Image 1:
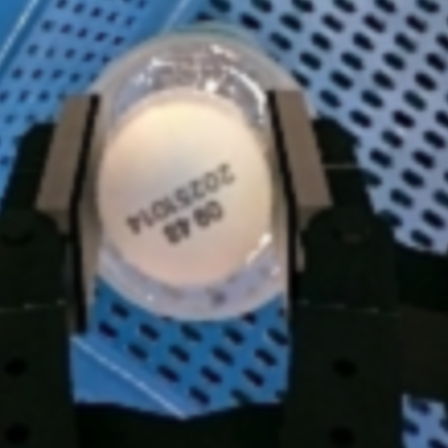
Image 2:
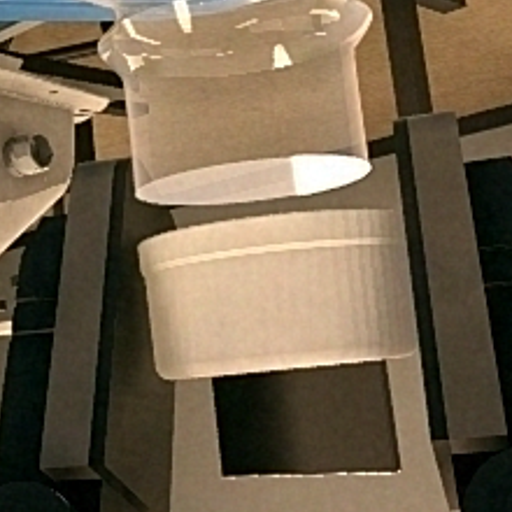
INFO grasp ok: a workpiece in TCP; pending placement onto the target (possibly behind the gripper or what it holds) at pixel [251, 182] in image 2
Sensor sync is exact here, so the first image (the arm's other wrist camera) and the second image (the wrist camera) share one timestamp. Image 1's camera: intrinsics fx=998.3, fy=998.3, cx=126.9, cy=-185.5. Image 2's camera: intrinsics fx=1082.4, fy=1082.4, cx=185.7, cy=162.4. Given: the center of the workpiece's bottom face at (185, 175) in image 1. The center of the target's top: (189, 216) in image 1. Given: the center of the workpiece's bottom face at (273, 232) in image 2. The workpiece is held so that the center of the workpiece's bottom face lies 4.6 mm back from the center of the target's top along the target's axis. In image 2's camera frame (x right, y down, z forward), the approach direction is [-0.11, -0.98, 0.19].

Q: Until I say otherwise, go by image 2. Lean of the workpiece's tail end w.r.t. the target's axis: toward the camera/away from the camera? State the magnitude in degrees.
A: 0°
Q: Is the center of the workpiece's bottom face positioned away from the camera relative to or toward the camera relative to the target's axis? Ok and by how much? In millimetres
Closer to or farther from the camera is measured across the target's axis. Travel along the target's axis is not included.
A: 8 mm away
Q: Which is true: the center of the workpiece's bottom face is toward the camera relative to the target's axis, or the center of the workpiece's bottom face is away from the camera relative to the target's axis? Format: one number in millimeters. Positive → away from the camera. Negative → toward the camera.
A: 8
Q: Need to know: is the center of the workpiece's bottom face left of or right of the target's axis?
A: Right
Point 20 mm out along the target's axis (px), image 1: (185, 245)
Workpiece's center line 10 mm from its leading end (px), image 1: (184, 186)
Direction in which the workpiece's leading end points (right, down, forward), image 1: [0.08, 0.17, 0.98]
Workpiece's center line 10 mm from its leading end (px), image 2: (283, 322)
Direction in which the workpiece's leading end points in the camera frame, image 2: [-0.10, -0.98, 0.19]
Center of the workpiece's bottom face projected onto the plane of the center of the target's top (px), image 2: (268, 192)
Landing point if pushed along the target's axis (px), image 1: (186, 170)
